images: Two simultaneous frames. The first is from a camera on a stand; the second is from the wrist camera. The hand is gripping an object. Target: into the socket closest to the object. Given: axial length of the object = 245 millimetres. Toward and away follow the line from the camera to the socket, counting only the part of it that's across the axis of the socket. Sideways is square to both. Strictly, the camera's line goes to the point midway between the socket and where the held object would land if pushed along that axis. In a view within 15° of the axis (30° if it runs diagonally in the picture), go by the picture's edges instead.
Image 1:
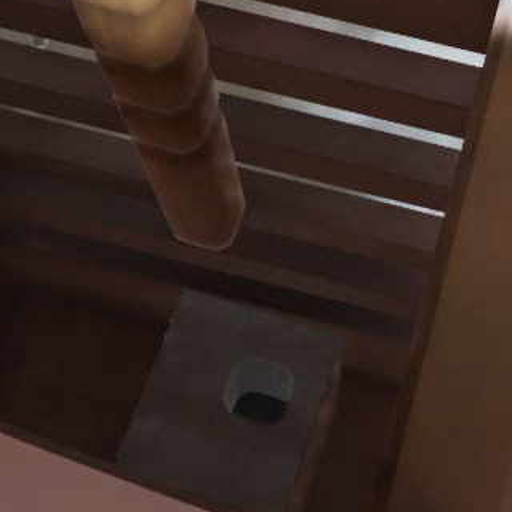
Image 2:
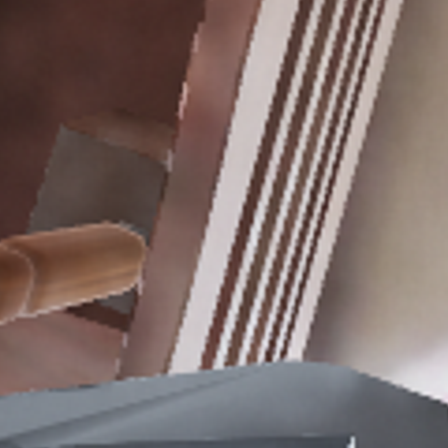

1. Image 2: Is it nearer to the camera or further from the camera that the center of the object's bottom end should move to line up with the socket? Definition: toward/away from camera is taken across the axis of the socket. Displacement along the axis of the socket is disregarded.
further

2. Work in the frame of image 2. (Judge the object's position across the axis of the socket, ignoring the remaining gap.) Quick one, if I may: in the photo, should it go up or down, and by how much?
Down, 0.6 mm

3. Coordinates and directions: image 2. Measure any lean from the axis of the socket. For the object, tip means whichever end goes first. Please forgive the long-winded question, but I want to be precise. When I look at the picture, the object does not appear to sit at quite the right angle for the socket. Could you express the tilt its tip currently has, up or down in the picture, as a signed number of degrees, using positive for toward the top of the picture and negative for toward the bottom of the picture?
-7°

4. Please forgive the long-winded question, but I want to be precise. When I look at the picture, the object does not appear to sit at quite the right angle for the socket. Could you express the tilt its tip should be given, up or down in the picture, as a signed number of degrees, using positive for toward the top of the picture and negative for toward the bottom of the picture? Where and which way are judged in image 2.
+7°

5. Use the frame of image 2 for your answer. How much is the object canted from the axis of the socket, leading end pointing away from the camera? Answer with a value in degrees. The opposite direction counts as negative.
-6

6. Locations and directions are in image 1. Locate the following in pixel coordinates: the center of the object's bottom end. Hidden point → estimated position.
(208, 216)

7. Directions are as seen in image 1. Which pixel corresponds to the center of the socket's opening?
(258, 389)

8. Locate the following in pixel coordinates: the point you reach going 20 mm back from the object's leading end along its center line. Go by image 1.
(186, 149)

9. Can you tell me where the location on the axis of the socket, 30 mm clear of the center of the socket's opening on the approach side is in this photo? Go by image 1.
(254, 292)

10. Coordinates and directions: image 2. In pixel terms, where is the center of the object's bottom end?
(117, 256)

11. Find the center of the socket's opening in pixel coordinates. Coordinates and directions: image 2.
(130, 255)

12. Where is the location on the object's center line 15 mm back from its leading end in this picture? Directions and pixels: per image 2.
(61, 268)

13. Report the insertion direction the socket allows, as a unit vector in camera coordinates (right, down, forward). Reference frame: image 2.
[0.24, -0.09, 0.97]

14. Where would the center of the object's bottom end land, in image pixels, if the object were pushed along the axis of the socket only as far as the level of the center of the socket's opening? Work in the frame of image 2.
(184, 220)

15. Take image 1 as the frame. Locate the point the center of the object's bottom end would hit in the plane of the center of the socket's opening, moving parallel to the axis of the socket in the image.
(219, 333)

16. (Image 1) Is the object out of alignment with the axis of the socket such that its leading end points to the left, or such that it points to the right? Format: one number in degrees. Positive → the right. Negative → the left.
4
